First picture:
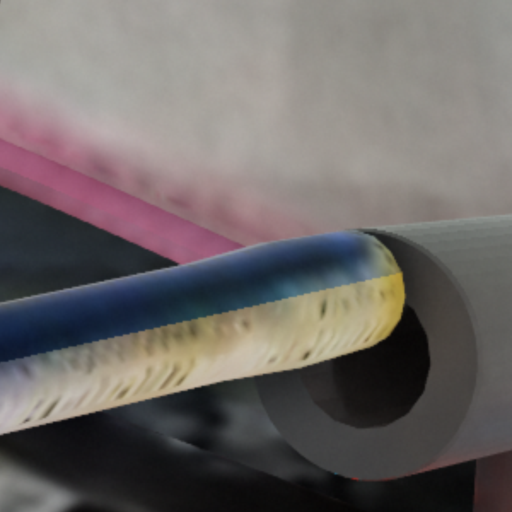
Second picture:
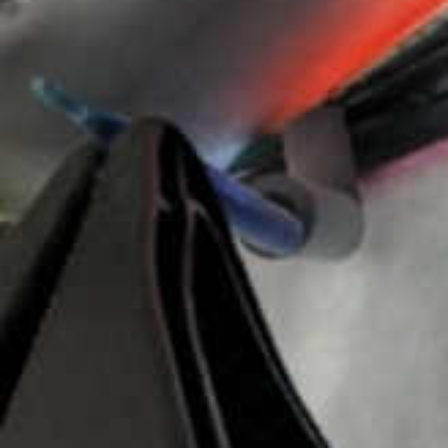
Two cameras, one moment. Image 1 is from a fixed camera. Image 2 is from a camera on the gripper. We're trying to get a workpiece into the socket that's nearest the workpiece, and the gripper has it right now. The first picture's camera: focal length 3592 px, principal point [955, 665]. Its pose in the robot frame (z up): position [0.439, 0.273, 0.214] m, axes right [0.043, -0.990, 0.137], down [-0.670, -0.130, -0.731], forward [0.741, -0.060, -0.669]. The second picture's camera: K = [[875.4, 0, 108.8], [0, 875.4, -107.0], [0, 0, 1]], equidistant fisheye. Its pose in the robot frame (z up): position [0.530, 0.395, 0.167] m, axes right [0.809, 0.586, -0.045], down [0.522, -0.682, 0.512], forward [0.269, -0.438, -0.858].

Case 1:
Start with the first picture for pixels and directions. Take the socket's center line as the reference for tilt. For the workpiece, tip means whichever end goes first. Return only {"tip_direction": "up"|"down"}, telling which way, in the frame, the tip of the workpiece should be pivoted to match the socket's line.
{"tip_direction": "down"}
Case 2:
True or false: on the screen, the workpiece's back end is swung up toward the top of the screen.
False
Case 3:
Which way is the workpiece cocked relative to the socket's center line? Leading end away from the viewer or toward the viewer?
Toward
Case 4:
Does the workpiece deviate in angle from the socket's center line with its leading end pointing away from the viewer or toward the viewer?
Toward
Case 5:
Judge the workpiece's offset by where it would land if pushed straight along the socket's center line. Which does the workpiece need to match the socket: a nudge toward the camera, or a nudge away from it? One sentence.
It needs a nudge away from the camera.
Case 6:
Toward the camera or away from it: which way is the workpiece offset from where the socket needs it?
Toward
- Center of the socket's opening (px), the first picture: [363, 356]
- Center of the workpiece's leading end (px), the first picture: [353, 289]
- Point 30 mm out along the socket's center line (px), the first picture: [143, 393]
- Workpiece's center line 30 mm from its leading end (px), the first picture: [86, 348]
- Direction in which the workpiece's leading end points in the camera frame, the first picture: [0.38, -0.21, 0.90]
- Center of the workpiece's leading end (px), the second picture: [282, 234]
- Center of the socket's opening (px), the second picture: [273, 216]
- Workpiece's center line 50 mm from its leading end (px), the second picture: [183, 175]
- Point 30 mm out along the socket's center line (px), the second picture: [211, 202]
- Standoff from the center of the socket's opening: 2 mm
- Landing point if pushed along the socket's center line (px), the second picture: [285, 235]
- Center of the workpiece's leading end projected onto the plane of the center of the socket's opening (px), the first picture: [364, 287]
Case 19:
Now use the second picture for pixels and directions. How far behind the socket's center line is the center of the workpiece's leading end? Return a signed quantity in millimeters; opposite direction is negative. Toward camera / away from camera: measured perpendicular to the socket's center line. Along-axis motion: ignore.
-3
